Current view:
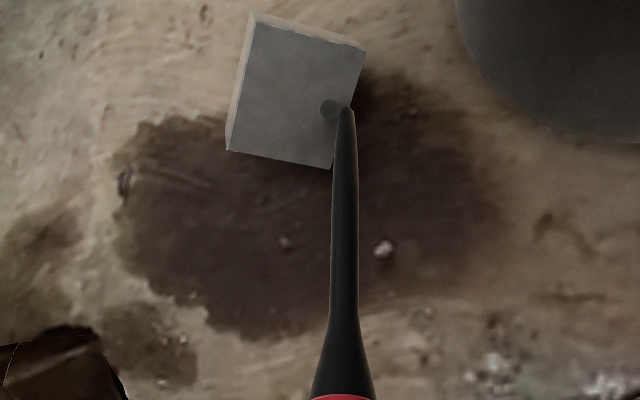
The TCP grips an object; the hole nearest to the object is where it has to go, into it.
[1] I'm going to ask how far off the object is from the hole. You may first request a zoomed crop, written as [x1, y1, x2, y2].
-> [300, 70, 400, 170]
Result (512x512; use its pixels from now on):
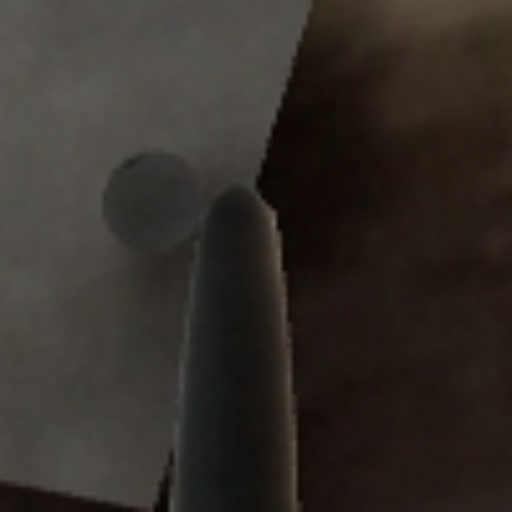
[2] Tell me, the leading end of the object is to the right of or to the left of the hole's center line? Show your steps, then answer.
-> Leading end at [238, 204], hole at [153, 202]
Gap along the axis ≈ 0.9 mm
Pushed straight in, it lands at [235, 200]
Its miss has a component of 82.0 px to the right
Scale that way ≈ 13.4 px/mm
Offset = 82.0 / 13.4 = 6.1 mm
Answer: Right
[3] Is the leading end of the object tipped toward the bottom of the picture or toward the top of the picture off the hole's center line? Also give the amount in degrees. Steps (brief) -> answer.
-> Leading end at [238, 204]
30 mm back along its center line: [235, 434]
If it were straight, that would be at [340, 351]
The difference has a component of 84.7 px toward the bottom of the picture
At about 14.55 px/mm, that's 84.7 / 14.55 = 5.8 mm
Its tail end leans asin(5.8 / 30) = 11° that way, so its leading end points toward the top of the picture
Answer: Up, 11°
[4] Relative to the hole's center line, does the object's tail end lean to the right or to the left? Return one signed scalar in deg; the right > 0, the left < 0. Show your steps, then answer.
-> Leading end at [238, 204]
30 mm back along its center line: [235, 434]
If it were straight, that would be at [340, 351]
The difference has a component of 97.8 px to the left
At about 15.25 px/mm, that's 97.8 / 15.25 = 6.4 mm
Its tail end leans asin(6.4 / 30) = 12° that way, so its leading end points to the right
Answer: -12
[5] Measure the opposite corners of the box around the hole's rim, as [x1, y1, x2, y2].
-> [102, 150, 205, 252]
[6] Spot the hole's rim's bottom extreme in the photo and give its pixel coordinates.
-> [153, 253]
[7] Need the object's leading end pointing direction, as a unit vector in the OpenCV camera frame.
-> [0.05, -0.63, 0.78]
